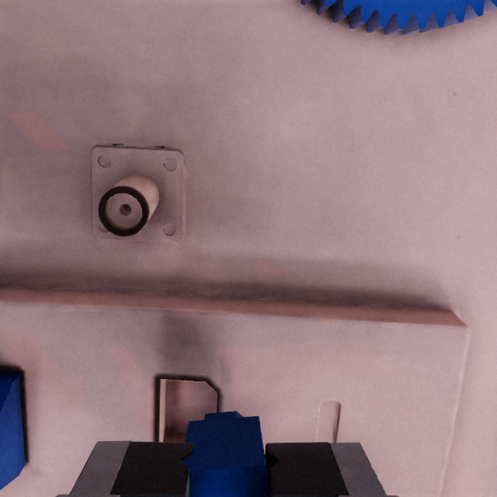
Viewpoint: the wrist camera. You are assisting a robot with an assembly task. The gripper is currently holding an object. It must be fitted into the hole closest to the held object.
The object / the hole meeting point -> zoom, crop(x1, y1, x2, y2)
crop(100, 247, 350, 497)
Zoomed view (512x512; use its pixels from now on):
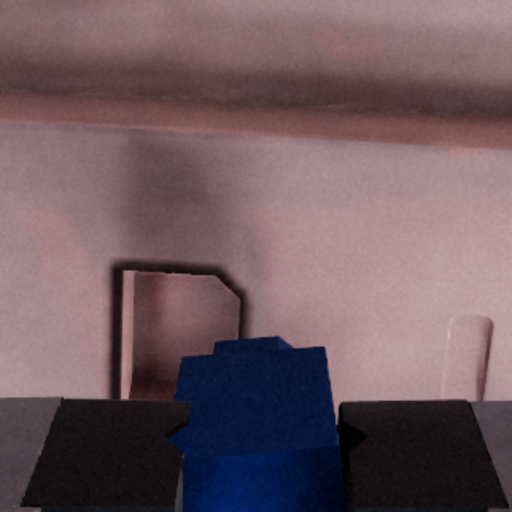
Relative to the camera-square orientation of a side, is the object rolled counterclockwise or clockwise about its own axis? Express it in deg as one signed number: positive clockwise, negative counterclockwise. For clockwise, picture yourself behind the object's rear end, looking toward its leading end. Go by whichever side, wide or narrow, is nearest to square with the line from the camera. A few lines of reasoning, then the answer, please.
Across its leading end, its midline runs from (222, 429) to (309, 421)
Square to the camera, that would run from (222, 425) to (310, 426)
So it's rolled about 6° counterclockwise
Answer: -6
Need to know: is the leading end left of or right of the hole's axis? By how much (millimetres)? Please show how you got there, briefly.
Leading end at (266, 425), hole at (178, 365)
Gap along the axis ≈ 9.3 mm
Pushed straight in, it lands at (267, 366)
Its miss has a component of 88.3 px right
Scale that way ≈ 10.22 px/mm
Offset = 88.3 / 10.22 = 8.6 mm
Answer: 8.6 mm right
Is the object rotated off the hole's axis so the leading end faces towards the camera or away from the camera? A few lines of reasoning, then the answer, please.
Leading end at (266, 425)
10 mm back along its center line: (265, 483)
If it were straight, that would be at (265, 503)
The difference has a component of 18.3 px towards the camera
At about 10.35 px/mm, that's 18.3 / 10.35 = 1.8 mm
Its rear end leans asin(1.8 / 10) = 10° that way, so its leading end points away from the camera
Answer: away
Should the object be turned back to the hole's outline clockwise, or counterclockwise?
clockwise
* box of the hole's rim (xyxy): [119, 272, 239, 452]
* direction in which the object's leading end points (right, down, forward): [-0.03, -0.10, 0.99]
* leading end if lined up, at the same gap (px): (170, 425)
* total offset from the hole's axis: 8.7 mm
